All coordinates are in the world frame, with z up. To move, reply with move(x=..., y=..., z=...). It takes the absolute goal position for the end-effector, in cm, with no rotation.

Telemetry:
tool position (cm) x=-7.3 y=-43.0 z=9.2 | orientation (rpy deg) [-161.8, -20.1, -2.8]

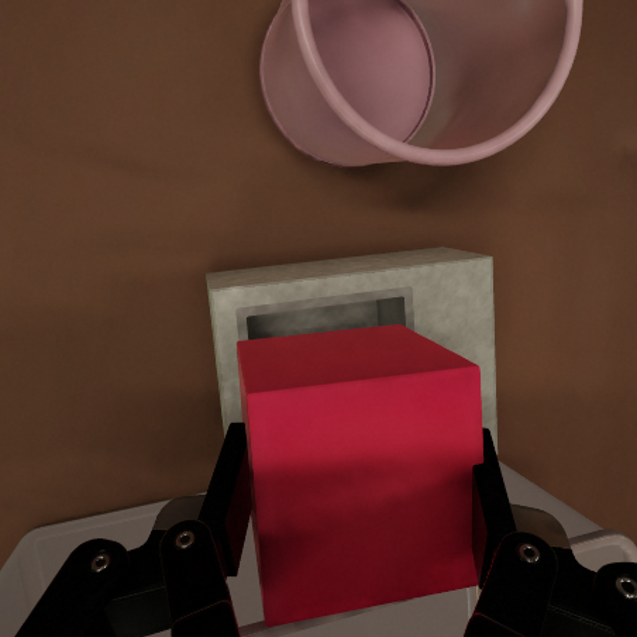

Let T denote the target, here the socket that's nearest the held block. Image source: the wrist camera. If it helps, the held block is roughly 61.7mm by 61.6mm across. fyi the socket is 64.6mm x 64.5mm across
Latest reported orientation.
[-161.8, -20.1, -2.8]
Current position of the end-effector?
x=-7.3 y=-43.0 z=9.2
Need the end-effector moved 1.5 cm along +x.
move(x=-5.8, y=-43.0, z=9.2)
